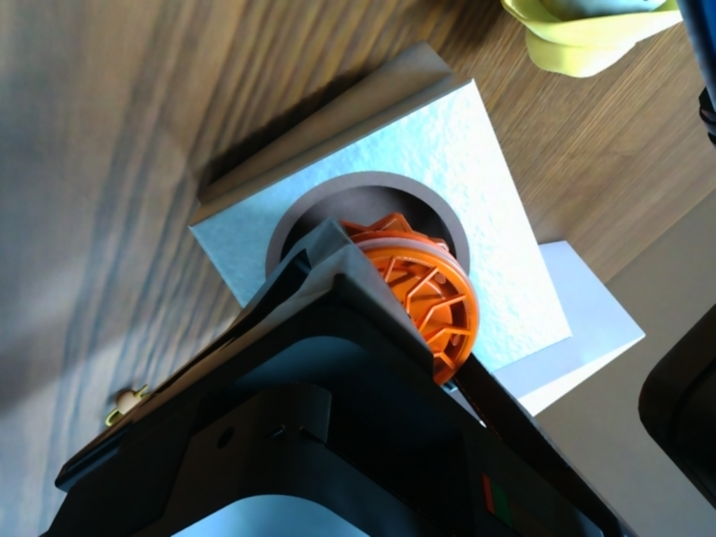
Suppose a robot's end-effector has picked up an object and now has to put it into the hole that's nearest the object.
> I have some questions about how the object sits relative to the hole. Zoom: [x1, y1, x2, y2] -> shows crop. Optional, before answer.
[200, 60, 530, 390]
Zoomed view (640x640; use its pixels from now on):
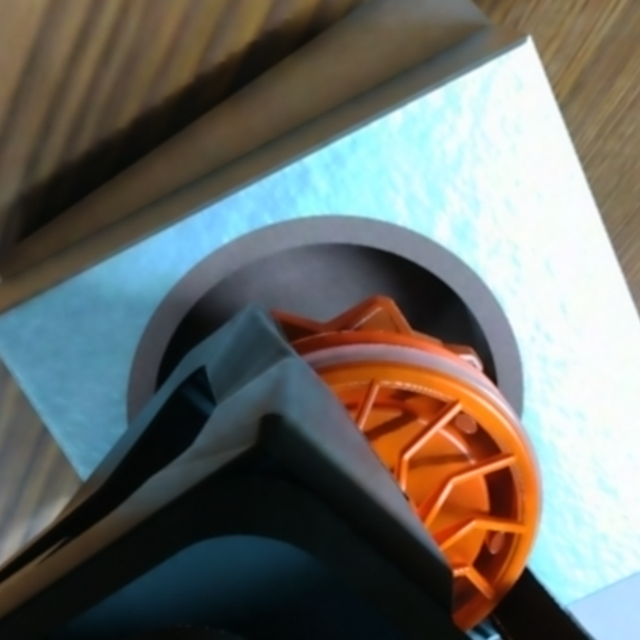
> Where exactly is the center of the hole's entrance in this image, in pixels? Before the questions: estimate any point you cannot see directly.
[327, 411]
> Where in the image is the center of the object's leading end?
[337, 445]
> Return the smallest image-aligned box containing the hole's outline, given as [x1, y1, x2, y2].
[153, 242, 497, 560]
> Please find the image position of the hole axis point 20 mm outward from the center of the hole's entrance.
[341, 467]
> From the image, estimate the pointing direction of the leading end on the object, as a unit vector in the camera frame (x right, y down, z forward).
[-0.12, -0.45, 0.88]
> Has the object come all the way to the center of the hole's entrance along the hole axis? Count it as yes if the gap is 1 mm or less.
No
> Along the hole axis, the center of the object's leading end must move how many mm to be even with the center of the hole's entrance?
7 mm
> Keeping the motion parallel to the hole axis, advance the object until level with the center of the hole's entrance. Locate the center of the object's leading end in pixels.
[332, 426]
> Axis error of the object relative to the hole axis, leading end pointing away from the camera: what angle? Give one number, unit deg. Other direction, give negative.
-4.3
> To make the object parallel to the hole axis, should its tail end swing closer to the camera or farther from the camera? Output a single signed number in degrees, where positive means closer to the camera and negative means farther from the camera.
4.3
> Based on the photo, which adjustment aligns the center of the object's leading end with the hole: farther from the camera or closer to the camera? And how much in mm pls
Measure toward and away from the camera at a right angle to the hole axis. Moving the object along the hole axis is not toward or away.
Closer, 3 mm
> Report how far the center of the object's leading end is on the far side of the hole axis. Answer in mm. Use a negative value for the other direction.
3
